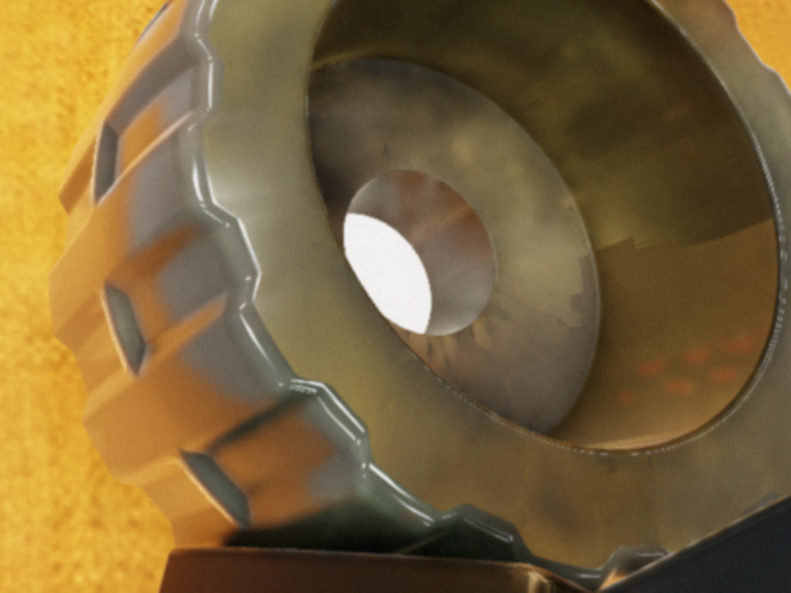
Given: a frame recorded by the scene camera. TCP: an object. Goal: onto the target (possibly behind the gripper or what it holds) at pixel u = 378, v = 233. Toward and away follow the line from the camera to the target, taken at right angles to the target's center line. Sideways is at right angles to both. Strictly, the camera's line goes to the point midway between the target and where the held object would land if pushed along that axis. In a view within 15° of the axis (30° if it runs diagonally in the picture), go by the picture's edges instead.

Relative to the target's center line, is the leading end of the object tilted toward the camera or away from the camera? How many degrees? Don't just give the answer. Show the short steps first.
Leading end at [358, 289]
30 mm back along its center line: [549, 170]
If it were straight, that would be at [539, 163]
The difference has a component of 3.9 px away from the camera
At about 10.05 px/mm, that's 3.9 / 10.05 = 0.4 mm
Its tail end leans asin(0.4 / 30) = 1° that way, so its leading end points toward the camera
Answer: Toward, 1°
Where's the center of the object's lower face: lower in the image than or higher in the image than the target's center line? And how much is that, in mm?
Lower, 3.3 mm
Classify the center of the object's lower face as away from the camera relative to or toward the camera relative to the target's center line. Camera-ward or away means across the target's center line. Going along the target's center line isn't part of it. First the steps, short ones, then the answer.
Leading end at [358, 289], target at [378, 233]
Gap along the axis ≈ 3.3 mm
Pushed straight on, it lands at [344, 299]
Its miss has a component of 67.0 px toward the camera
Scale that way ≈ 8.14 px/mm
Offset = 67.0 / 8.14 = 8.2 mm
Answer: Toward
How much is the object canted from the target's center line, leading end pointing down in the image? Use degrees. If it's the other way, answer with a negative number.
-2
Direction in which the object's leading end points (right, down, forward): [-0.38, 0.38, 0.84]
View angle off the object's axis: 33°
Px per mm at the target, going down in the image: 9.6
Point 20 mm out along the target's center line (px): [481, 153]
